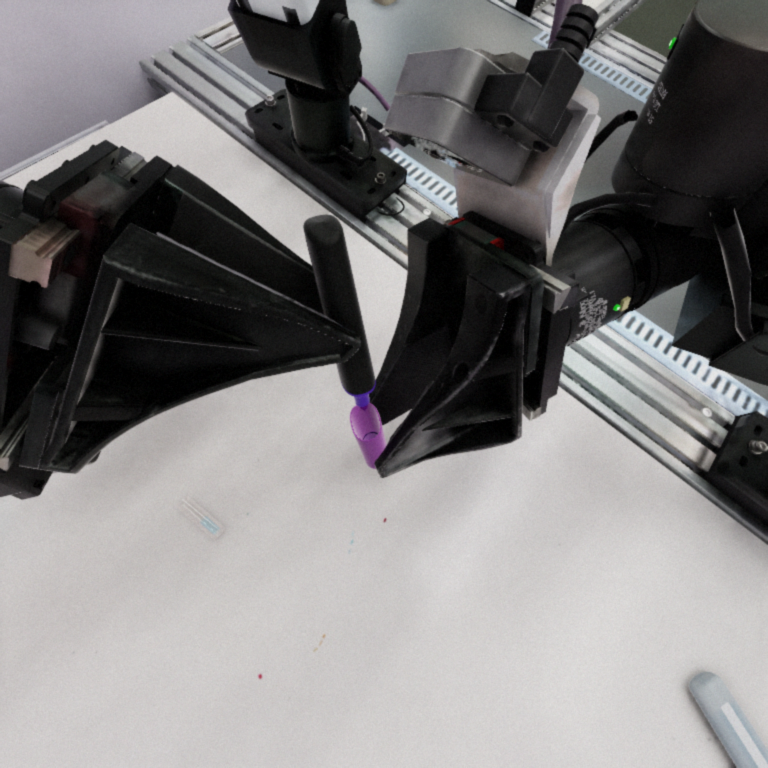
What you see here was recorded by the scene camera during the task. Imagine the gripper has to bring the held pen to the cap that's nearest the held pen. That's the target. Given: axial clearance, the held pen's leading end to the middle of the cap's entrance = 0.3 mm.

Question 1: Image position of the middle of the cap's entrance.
[365, 420]

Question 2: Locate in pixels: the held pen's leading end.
[364, 409]

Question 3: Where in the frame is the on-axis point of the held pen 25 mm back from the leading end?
[357, 378]

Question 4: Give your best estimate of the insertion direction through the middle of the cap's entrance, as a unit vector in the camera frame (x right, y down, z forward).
[0.16, 0.68, 0.72]

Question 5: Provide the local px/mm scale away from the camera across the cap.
1.4

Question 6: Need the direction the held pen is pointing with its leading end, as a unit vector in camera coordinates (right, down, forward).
[0.10, 0.68, 0.72]

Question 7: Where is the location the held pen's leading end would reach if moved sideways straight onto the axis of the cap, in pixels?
[365, 420]

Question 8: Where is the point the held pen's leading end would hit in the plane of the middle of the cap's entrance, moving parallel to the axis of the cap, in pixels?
[364, 409]

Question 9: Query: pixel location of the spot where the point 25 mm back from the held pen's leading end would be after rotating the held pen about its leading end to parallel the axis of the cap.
[354, 378]

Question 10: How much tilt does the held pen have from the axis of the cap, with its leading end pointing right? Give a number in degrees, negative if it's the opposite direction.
-3

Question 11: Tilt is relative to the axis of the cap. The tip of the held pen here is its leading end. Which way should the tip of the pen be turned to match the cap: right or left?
Right

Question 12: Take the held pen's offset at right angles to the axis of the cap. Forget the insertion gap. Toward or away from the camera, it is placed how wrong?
Too far away from the camera

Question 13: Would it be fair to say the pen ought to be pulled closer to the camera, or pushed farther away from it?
pulled

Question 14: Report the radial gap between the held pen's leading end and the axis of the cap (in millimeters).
7.9
